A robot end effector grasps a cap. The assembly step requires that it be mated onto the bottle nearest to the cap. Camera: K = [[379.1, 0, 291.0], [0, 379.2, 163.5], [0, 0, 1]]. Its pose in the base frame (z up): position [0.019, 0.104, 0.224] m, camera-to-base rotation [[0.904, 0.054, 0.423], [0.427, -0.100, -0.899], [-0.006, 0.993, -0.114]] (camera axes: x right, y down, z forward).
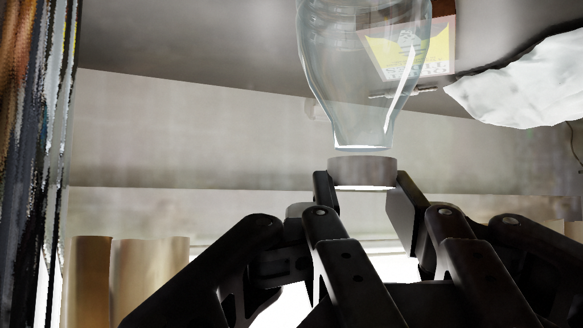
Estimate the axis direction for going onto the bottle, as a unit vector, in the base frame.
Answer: [0.00, 0.00, -1.00]
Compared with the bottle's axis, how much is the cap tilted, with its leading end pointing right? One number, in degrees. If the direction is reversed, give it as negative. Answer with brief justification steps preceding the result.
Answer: Leading end at [361, 160]
10 mm back along its center line: [361, 183]
If it were straight, that would be at [361, 183]
The difference has a component of 0.4 px left
At about 2.38 px/mm, that's 0.4 / 2.38 = 0.2 mm
Its rear end leans asin(0.2 / 10) = 1° that way, so its leading end points right
So: 1
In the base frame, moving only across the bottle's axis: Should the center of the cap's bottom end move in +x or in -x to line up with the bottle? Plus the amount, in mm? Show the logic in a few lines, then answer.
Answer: Move right ≈ 0.7 mm, along [0.81, 0.59, 0.00]
Move away from the camera ≈ 3.9 mm, along [0.59, -0.81, 0.00]
x: 0.7 × 0.81 + 3.9 × 0.59 = 2.9 mm
So: 2.9 mm +x
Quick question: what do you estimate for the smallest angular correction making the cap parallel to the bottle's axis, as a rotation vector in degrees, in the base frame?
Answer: [0, 1, 0]
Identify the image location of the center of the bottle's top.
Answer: [362, 148]
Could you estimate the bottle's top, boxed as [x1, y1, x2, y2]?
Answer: [334, 143, 392, 152]
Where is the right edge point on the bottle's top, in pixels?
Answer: [392, 147]
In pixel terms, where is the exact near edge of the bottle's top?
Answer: [362, 143]
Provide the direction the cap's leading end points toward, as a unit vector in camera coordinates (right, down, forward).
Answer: [0.02, -0.99, 0.12]
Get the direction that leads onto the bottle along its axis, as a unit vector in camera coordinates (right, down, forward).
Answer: [0.01, -0.99, 0.11]
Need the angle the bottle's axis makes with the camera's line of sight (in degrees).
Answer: 81
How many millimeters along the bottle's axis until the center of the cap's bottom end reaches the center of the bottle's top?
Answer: 5.8 mm
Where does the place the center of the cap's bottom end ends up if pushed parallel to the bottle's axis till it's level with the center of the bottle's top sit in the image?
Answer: [361, 146]
